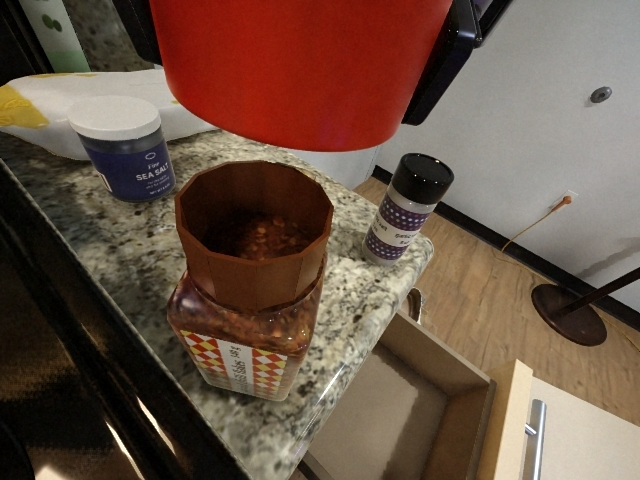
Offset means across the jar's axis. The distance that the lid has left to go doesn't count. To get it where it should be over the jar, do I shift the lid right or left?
left
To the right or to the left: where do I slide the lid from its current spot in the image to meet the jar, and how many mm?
To the left, 7.4 mm
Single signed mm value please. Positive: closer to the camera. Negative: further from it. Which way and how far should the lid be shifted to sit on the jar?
6.3
